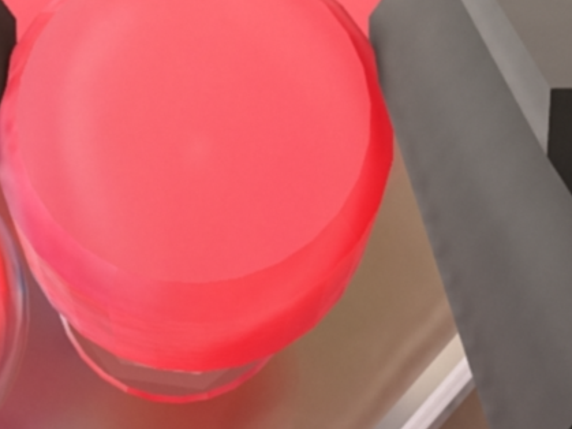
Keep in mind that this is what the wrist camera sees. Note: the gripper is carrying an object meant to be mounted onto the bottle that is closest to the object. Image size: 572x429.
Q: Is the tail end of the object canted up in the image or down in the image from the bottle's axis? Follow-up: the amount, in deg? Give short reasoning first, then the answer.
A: Leading end at (194, 193)
20 mm back along its center line: (193, 105)
If it were straight, that would be at (193, 174)
The difference has a component of 70.0 px up in the image
At about 14.38 px/mm, that's 70.0 / 14.38 = 4.9 mm
Its tail end leans asin(4.9 / 20) = 14° that way, so its leading end points down in the image
=> 14° up
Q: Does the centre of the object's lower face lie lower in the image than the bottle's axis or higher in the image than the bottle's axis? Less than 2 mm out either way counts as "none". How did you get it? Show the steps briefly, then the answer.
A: Leading end at (194, 193), bottle at (173, 272)
Gap along the axis ≈ 34.1 mm
Pushed straight on, it lands at (195, 215)
Its miss has a component of 57.1 px up in the image
Scale that way ≈ 9.94 px/mm
Offset = 57.1 / 9.94 = 5.7 mm
=> higher
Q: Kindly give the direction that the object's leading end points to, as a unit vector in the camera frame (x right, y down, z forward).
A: [-0.02, 0.43, 0.90]
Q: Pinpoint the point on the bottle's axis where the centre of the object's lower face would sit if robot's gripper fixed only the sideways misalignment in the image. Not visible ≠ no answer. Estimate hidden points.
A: (166, 265)
